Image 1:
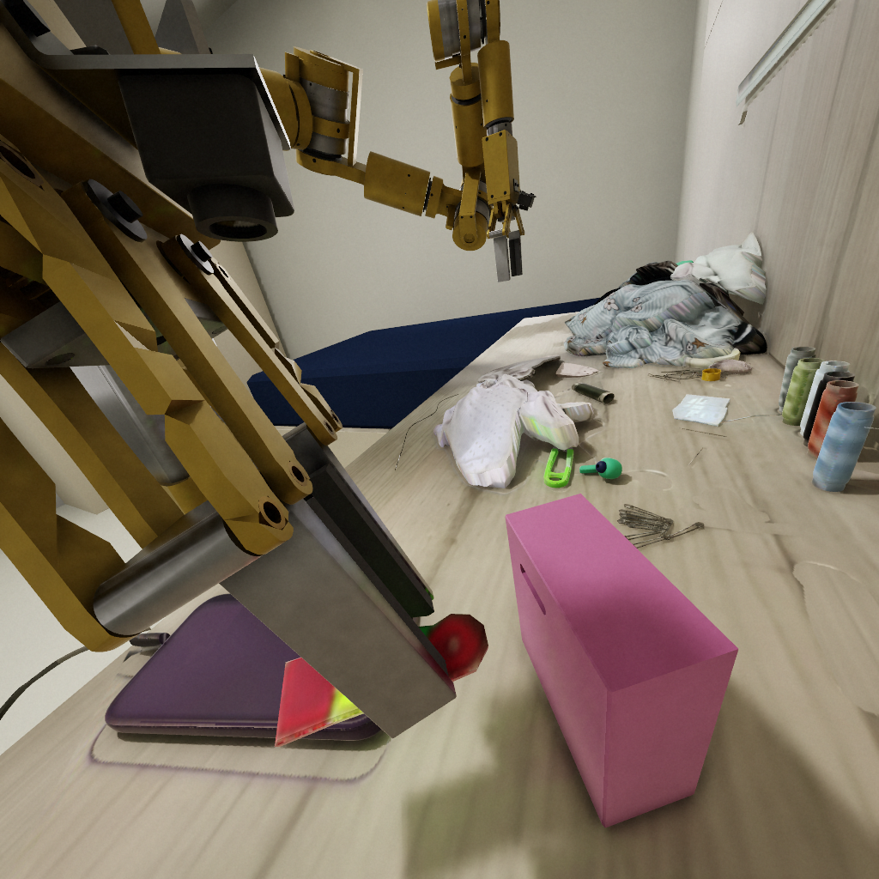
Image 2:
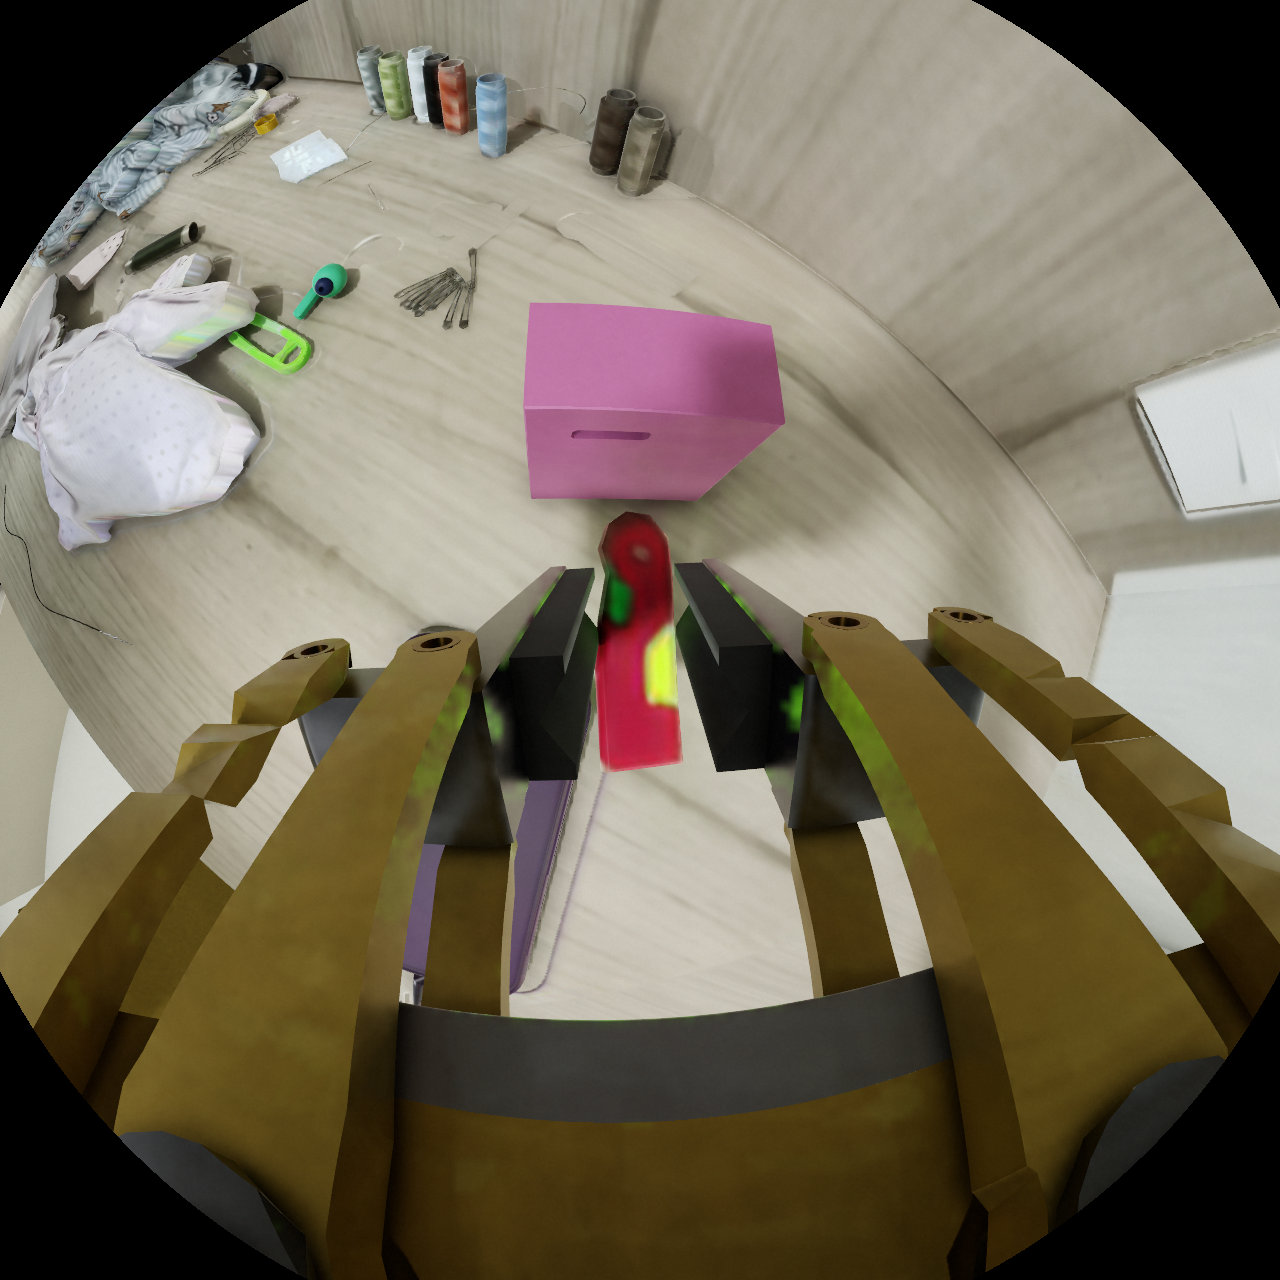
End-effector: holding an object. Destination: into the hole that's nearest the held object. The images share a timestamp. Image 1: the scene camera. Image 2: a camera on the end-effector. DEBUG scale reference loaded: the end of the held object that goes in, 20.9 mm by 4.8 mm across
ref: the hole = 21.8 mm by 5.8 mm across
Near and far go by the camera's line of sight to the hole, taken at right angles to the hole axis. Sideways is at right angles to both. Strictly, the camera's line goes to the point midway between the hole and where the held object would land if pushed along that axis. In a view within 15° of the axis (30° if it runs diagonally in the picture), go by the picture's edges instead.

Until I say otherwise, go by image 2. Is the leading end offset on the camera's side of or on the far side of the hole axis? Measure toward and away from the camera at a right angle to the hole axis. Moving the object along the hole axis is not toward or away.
far side
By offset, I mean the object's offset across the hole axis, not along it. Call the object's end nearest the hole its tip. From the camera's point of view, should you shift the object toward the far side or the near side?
The near side
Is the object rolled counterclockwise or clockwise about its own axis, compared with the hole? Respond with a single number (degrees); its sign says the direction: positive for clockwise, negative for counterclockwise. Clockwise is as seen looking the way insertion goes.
11
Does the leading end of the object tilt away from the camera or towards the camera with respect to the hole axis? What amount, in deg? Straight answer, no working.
towards, 1 deg
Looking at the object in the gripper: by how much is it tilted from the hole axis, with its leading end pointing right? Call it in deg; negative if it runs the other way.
-1
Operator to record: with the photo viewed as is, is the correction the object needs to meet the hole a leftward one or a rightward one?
Leftward
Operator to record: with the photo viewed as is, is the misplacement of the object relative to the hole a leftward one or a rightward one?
Rightward
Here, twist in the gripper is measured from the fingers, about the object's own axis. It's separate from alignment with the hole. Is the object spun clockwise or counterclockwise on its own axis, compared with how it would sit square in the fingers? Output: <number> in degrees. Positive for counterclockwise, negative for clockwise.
-21
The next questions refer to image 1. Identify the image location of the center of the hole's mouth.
[532, 588]
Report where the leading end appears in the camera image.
[486, 634]
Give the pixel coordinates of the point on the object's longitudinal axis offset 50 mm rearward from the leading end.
[345, 681]
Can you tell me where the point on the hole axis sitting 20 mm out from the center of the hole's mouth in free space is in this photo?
[479, 604]
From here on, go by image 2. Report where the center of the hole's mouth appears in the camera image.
[611, 435]
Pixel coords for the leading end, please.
[633, 512]
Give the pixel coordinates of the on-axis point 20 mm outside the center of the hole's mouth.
[612, 504]
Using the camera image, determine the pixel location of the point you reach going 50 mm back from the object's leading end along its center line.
[641, 692]
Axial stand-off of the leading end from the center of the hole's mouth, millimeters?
20.5 mm
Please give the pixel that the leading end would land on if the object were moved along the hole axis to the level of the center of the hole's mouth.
[631, 445]
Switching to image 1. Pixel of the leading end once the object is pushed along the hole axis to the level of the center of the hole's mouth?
[541, 616]
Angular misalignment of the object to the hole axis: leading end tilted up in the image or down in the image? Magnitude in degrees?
up, 1 deg
